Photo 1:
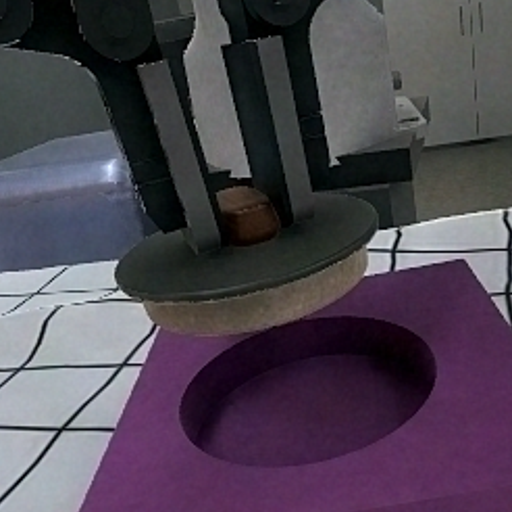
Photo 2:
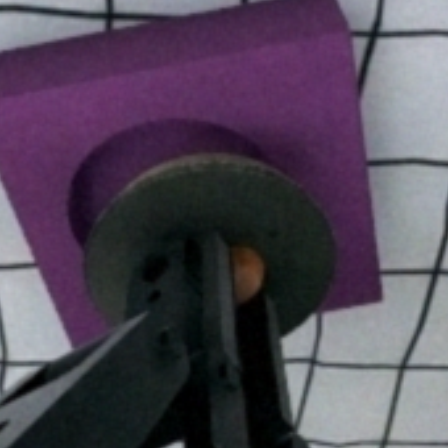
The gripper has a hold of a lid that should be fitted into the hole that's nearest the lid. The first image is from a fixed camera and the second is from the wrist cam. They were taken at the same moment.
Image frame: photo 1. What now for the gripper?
Move the lid 5.8 mm to the right and 10.8 mm toward the viewer. Then slide it straight in.
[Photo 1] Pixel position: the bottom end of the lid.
[258, 281]
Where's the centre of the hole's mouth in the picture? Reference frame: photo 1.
[306, 378]
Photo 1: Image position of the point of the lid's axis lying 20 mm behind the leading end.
[237, 200]
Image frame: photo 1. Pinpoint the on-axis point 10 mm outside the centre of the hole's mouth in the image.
[298, 342]
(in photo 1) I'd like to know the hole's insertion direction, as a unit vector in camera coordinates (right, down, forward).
[0.17, 0.88, 0.44]
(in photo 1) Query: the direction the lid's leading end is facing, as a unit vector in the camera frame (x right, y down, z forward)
[0.18, 0.88, 0.43]
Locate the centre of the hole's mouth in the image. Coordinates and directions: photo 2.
[177, 210]
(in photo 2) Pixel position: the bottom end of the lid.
[209, 238]
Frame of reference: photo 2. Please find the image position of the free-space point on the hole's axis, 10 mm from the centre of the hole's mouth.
[177, 233]
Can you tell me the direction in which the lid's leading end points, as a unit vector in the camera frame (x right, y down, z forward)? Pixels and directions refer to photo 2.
[-0.08, -0.48, 0.87]
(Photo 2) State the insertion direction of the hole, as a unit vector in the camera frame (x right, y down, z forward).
[-0.08, -0.49, 0.87]
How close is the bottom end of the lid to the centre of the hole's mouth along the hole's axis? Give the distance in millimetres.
22.4 mm
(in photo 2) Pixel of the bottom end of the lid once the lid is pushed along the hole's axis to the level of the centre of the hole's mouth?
[207, 183]
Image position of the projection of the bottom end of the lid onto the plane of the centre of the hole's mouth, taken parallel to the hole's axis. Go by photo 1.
[278, 361]
